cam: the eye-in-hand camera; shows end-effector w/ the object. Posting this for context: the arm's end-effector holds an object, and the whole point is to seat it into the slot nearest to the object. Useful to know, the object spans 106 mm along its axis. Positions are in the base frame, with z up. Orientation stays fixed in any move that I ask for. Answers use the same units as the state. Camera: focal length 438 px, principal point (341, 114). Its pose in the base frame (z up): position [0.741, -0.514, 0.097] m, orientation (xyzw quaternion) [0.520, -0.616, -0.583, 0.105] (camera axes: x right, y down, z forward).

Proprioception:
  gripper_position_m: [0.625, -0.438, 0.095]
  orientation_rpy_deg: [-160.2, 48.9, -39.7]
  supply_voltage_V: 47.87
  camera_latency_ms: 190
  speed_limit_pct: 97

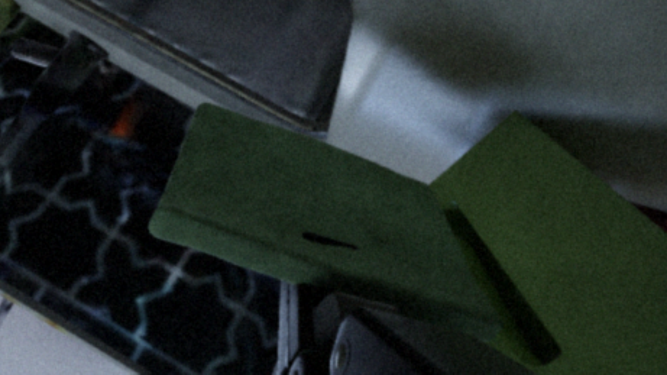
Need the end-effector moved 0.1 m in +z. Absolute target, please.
[0.625, -0.438, 0.195]
